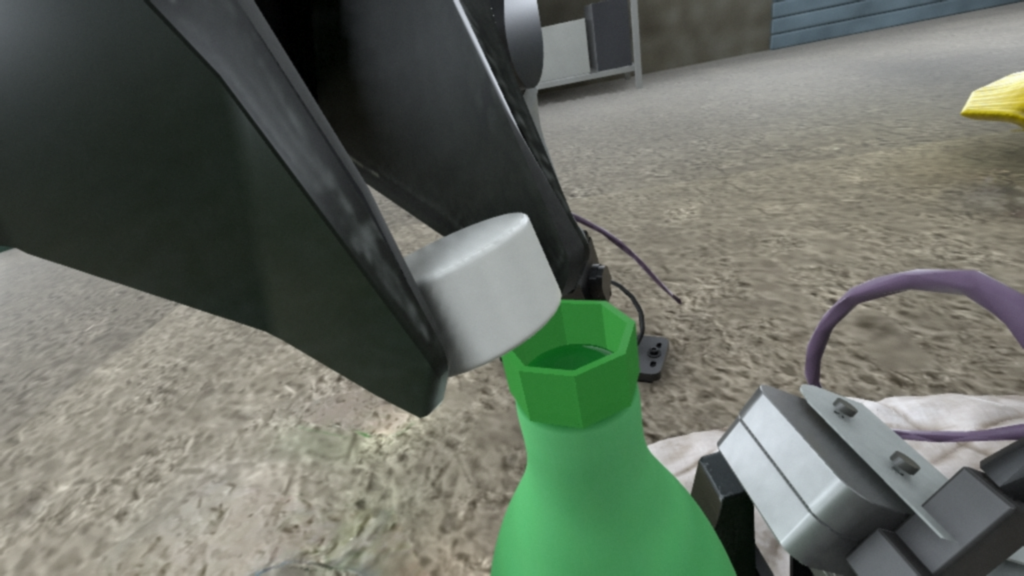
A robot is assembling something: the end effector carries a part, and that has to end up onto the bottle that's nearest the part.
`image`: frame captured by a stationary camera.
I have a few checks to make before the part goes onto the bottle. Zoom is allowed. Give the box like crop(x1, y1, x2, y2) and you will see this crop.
crop(200, 106, 670, 576)
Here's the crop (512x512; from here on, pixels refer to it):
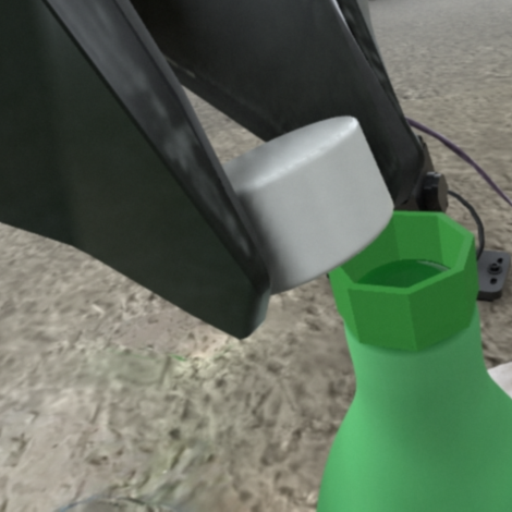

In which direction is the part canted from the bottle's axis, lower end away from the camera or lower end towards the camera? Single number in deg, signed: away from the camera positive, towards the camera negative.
-10

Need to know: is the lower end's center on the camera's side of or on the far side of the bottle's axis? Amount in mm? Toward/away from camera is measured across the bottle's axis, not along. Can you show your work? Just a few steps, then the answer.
Lower end at (306, 243), bottle at (398, 247)
Gap along the axis ≈ 5.9 mm
Pushed straight on, it lands at (313, 274)
Its miss has a component of 8.7 px towards the camera
Scale that way ≈ 3.48 px/mm
Offset = 8.7 / 3.48 = 2.5 mm
So: 2.5 mm to the camera's side

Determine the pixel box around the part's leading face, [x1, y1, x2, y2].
[218, 196, 395, 302]

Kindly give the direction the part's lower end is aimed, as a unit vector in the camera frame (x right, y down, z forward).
[0.40, 0.87, 0.28]

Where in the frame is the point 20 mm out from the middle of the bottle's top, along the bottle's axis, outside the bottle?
(380, 135)

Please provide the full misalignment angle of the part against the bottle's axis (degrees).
16
